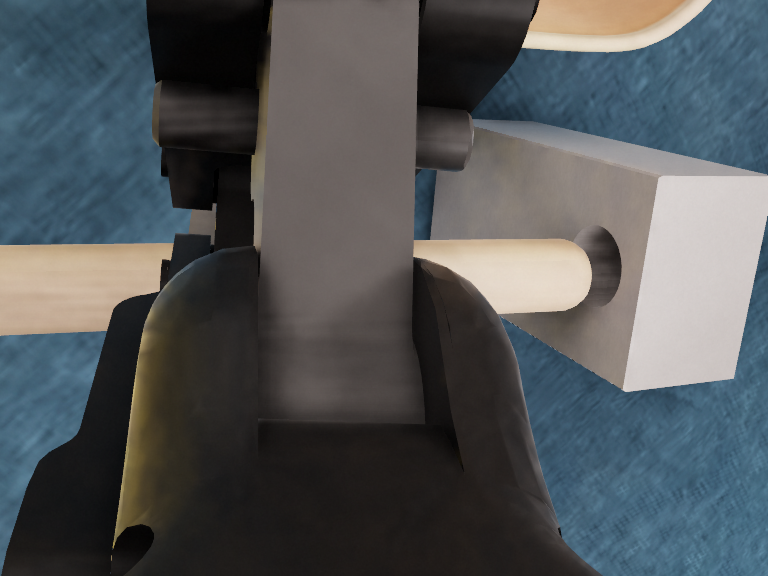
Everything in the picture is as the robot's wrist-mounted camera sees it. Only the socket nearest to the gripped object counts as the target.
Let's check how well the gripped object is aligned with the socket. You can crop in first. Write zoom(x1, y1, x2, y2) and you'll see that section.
zoom(450, 180, 670, 400)
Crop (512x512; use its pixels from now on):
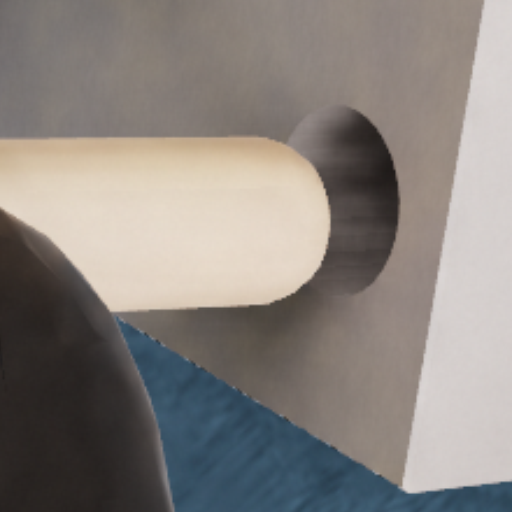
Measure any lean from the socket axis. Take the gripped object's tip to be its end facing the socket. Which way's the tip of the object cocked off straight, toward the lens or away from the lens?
Toward
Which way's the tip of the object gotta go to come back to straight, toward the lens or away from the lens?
Away
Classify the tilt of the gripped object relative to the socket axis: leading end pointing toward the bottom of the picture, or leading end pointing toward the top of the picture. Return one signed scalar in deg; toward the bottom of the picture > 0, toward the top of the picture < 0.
1
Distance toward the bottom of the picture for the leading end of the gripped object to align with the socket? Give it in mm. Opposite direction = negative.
-1.5
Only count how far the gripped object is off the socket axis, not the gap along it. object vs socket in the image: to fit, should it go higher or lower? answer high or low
high
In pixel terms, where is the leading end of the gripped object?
[303, 219]
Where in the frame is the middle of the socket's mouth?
[335, 201]
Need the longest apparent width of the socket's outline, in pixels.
192 px
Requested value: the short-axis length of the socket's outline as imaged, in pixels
122 px
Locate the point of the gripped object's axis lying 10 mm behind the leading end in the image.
[208, 222]
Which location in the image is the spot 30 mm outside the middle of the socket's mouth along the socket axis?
[49, 214]
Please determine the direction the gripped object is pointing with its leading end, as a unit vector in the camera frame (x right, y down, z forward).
[0.92, -0.03, 0.39]
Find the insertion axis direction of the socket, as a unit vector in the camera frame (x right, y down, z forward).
[0.91, -0.05, 0.42]
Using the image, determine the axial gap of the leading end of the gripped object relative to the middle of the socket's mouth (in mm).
3.4 mm
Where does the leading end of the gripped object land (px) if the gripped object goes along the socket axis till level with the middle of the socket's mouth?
[333, 217]
